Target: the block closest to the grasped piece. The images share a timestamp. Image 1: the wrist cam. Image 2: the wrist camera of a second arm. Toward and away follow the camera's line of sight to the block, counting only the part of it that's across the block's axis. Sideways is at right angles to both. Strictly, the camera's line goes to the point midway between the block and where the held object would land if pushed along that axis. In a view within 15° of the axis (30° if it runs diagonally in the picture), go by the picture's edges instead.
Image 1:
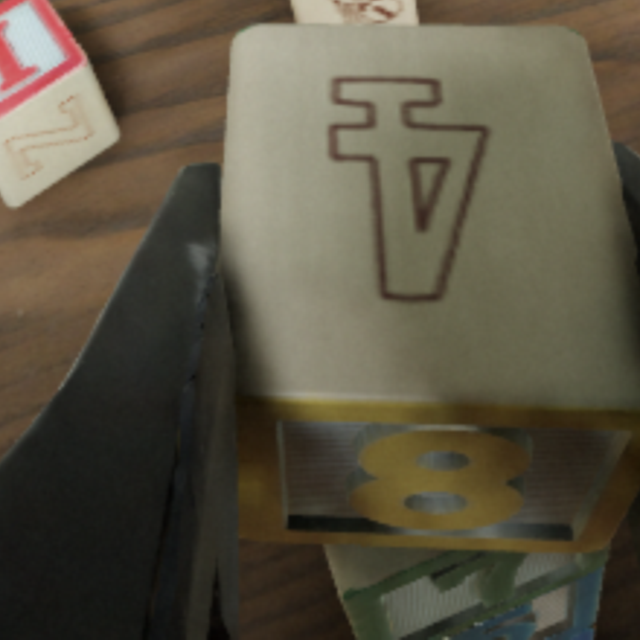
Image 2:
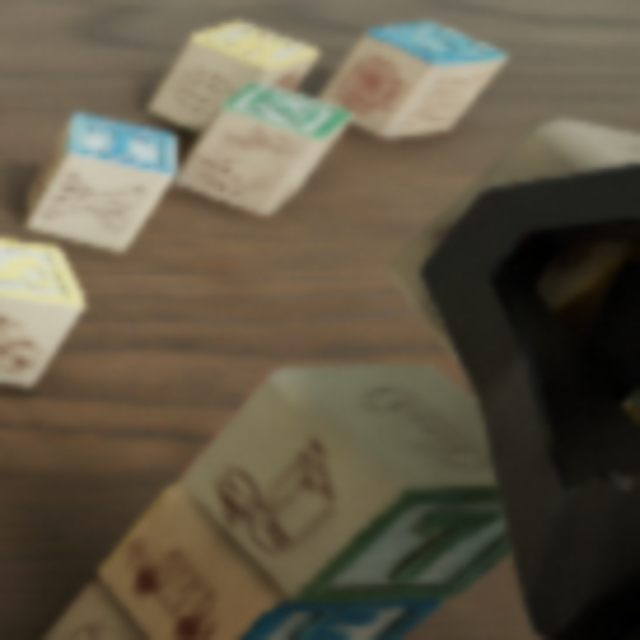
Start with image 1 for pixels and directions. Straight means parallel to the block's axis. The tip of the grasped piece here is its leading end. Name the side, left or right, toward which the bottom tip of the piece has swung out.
left
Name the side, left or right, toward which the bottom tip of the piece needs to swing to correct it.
right
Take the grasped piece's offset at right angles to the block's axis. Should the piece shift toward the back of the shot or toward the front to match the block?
Toward the back
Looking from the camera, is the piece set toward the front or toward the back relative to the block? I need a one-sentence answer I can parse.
It is set toward the front.
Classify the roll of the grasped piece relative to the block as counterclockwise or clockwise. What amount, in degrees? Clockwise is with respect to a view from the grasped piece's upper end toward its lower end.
Clockwise, 20 deg
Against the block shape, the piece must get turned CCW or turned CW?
CCW
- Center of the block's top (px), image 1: [419, 380]
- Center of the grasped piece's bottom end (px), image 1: [403, 357]
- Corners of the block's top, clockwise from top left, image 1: [250, 297], [477, 208], [620, 478], [344, 598]
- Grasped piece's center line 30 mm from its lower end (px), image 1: [423, 185]
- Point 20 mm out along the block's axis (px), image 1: [405, 295]
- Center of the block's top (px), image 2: [423, 421]
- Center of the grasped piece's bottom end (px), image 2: [526, 352]
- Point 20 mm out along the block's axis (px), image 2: [514, 330]
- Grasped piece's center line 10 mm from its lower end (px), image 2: [588, 303]
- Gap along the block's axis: 19.7 mm
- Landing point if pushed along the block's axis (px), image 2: [434, 441]
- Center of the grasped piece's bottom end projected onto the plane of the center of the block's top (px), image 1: [417, 436]
